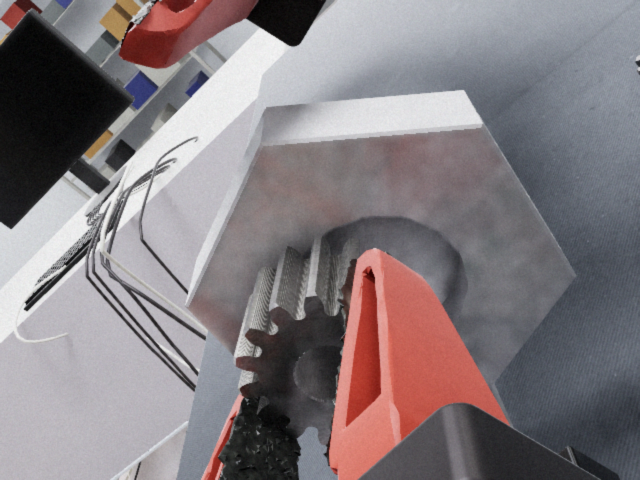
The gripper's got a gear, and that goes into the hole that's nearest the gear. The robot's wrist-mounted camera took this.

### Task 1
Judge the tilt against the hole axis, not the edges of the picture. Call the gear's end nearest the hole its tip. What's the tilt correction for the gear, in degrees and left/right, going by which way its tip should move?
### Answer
4° left

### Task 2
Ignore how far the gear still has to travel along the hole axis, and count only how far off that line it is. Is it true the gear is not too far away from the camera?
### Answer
No

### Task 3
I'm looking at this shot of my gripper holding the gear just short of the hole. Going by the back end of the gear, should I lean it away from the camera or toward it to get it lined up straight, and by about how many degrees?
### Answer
Away from the camera, 2°

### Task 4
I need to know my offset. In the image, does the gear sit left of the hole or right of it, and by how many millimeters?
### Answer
Left of it, 11.7 mm

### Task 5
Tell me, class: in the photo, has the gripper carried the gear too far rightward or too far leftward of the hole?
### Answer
It has carried it too far leftward.

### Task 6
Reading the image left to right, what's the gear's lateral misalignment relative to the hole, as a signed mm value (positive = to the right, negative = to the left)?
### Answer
-11.7 mm
